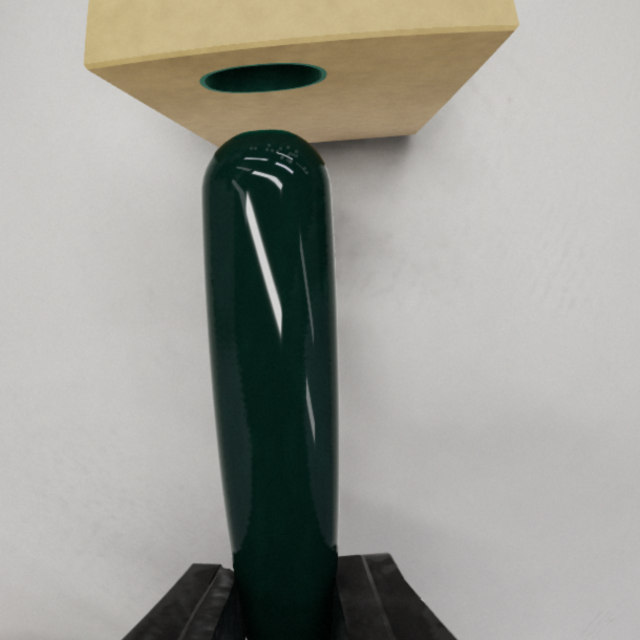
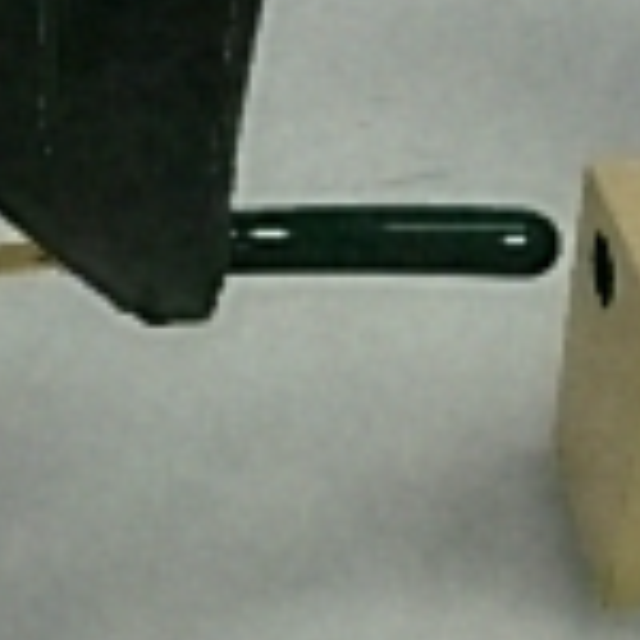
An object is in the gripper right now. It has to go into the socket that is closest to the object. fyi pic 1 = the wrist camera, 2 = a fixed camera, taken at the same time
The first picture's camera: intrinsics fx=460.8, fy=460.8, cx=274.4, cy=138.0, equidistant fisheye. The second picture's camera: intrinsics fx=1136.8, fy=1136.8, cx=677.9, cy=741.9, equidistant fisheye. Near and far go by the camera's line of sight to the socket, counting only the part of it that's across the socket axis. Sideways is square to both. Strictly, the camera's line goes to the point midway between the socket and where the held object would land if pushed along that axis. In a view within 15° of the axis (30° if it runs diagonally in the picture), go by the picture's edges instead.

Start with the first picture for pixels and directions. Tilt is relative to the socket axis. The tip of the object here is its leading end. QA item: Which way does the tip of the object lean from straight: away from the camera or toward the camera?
The tip leans 6° away from the camera.
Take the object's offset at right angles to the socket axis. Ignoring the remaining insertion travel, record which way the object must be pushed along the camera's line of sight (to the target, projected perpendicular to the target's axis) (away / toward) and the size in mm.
Away, 6 mm
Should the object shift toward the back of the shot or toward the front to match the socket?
Toward the back
